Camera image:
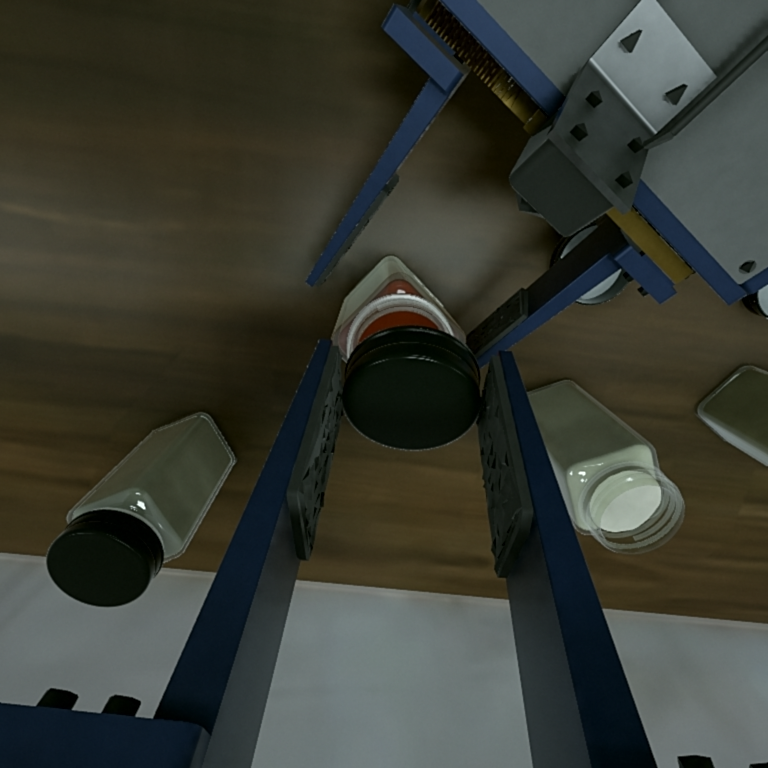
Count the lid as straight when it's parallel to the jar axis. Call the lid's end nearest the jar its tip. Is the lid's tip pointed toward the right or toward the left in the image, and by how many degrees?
Toward the right, 11°
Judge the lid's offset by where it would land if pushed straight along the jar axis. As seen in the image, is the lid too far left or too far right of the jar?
Too far right
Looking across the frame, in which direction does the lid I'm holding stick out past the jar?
To the right.
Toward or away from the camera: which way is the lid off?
Away from the camera
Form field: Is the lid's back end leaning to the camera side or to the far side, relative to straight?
The back end leans 21° to the far side.
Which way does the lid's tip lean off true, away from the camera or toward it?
Toward
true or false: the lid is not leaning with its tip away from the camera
true
